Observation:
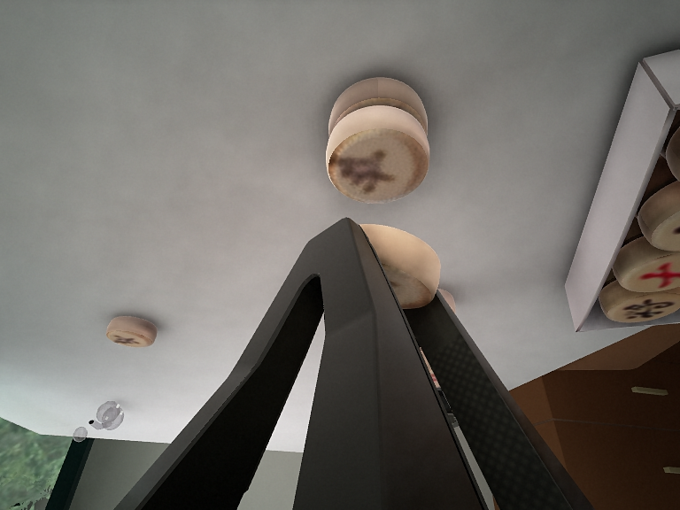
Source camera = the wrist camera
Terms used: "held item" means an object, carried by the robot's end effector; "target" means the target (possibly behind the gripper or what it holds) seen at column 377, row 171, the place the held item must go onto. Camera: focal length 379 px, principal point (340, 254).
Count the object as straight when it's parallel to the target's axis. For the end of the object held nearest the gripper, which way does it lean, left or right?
left

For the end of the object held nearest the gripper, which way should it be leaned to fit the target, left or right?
right

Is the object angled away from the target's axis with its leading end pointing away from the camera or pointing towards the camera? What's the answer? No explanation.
Towards

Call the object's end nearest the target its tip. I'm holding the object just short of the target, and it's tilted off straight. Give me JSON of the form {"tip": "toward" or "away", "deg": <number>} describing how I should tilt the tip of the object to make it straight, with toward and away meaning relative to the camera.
{"tip": "away", "deg": 7}

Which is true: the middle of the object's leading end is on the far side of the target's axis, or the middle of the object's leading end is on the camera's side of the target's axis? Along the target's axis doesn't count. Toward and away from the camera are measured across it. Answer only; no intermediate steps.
Far side

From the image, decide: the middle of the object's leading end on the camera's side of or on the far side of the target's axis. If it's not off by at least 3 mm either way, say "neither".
Far side

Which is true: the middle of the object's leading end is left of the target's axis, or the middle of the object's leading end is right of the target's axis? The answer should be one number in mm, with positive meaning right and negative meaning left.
+1.4

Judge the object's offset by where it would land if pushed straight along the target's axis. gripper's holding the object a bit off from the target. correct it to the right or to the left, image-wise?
to the left

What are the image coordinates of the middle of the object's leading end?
(387, 251)

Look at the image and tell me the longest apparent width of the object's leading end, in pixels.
108

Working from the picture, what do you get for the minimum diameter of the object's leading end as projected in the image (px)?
50

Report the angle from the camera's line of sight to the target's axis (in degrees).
43

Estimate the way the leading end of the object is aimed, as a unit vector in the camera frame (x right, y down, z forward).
[0.30, -0.86, 0.42]

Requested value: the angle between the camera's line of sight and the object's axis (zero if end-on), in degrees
62

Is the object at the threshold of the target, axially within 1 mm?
No

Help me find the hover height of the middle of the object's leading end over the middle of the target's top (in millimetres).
18.9

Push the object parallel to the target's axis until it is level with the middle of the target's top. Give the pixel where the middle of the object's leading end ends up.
(384, 194)

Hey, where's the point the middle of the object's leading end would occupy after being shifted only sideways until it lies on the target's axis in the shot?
(379, 230)

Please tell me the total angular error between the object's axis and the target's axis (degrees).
18
